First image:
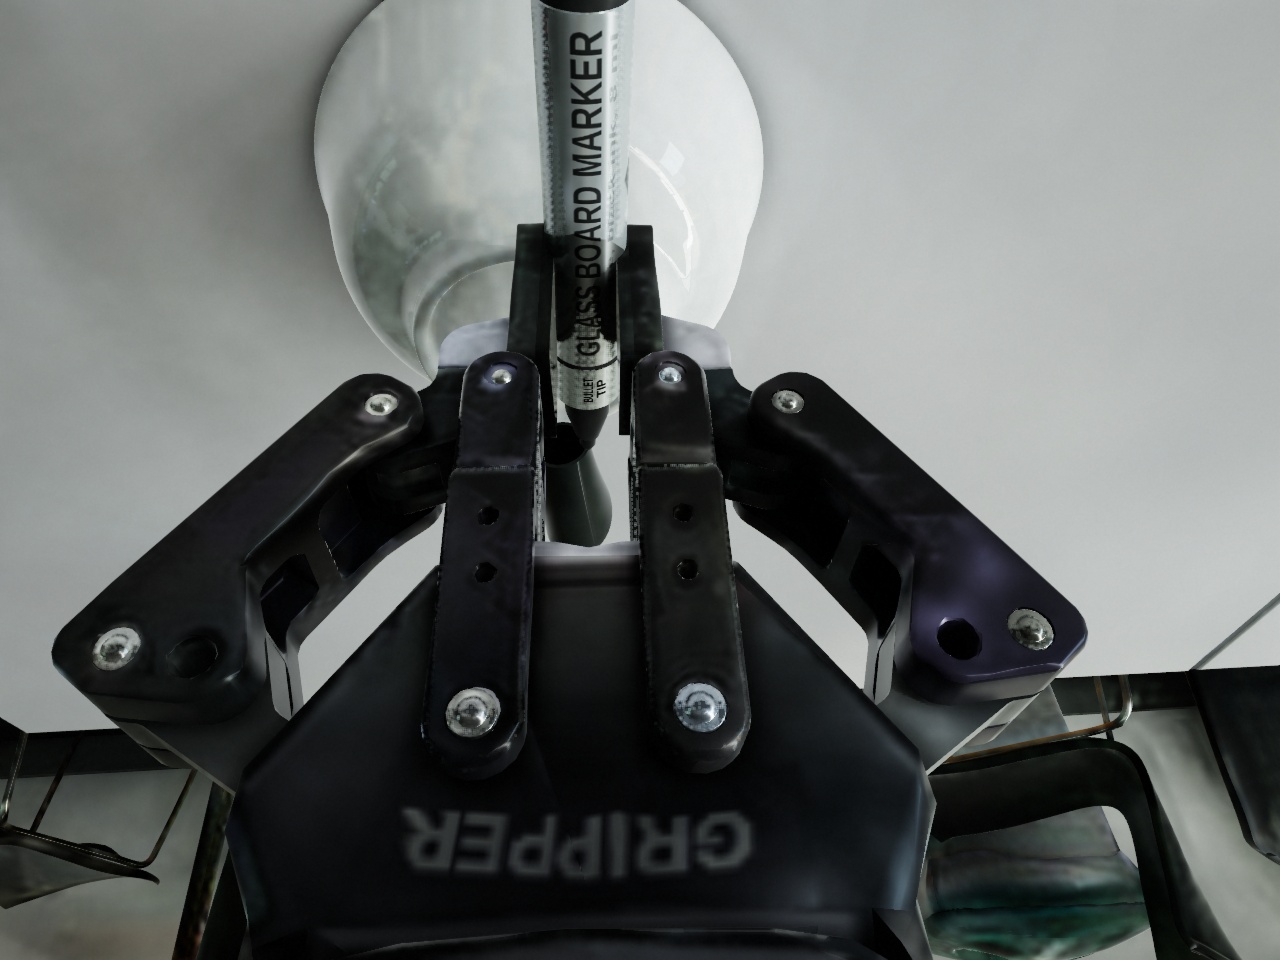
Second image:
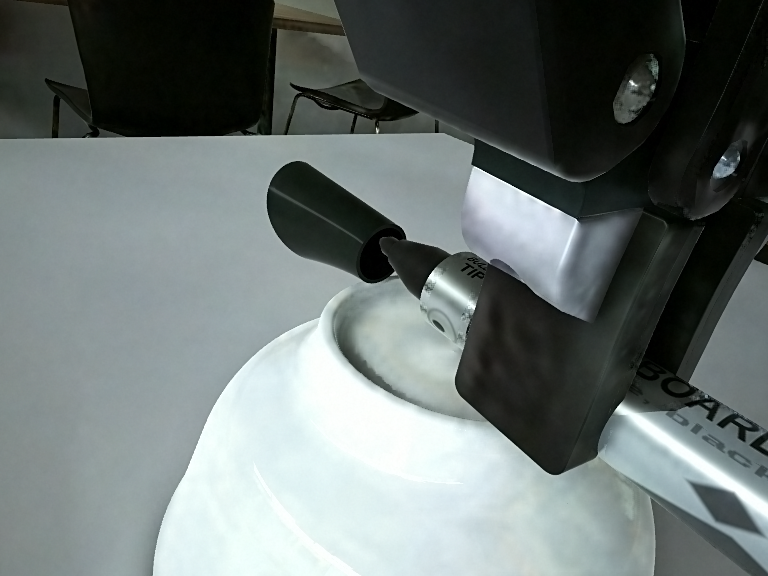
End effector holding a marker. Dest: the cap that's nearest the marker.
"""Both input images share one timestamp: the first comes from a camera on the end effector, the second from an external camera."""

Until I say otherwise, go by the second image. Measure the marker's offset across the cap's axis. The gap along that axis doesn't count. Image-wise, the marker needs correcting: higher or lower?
Lower
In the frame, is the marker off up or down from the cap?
up
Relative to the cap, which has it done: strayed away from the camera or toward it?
toward
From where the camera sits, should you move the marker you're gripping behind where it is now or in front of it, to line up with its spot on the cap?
Behind
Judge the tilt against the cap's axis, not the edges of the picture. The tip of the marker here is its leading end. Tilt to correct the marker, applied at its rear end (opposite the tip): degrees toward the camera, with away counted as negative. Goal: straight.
-6°
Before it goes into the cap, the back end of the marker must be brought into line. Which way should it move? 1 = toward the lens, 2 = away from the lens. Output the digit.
2
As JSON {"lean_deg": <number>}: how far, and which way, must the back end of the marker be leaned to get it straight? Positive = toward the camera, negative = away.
{"lean_deg": -6}
